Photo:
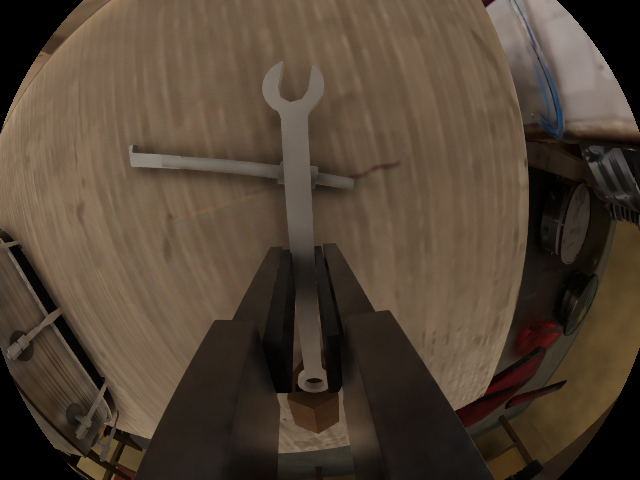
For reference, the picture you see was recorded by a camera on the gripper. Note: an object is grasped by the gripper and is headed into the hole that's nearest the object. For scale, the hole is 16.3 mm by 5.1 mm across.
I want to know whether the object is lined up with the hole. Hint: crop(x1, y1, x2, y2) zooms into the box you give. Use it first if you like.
crop(250, 290, 390, 430)
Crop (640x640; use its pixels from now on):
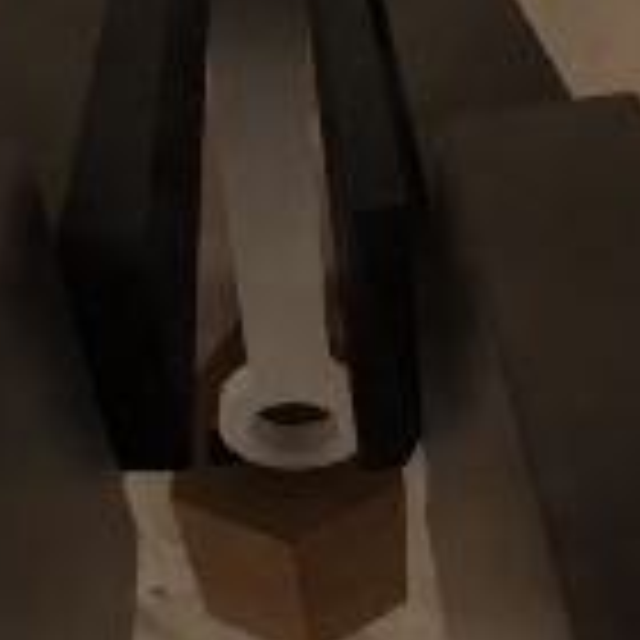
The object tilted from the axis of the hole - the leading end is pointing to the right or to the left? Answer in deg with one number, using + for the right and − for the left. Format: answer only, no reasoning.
-0.7
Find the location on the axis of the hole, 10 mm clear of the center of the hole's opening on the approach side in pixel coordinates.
(275,386)
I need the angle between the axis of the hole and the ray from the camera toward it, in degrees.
36.5
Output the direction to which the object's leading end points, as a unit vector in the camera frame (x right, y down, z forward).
[0.05, 0.95, 0.32]
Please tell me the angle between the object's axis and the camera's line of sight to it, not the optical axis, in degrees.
34.7
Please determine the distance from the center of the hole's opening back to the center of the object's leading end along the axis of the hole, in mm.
2
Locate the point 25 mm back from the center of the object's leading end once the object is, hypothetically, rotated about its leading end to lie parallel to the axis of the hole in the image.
(277,297)
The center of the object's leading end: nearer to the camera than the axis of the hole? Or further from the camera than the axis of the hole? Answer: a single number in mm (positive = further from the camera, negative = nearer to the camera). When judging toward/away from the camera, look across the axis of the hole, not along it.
-4
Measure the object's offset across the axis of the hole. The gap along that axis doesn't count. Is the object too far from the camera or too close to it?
Too close to the camera, by 4 mm.
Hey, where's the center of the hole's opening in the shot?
(283,442)
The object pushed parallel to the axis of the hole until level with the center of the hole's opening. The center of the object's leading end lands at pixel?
(300,466)
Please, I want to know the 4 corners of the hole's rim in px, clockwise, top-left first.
(207,429), (357,417), (362,453), (207,465)
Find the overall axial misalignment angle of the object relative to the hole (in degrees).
1.3
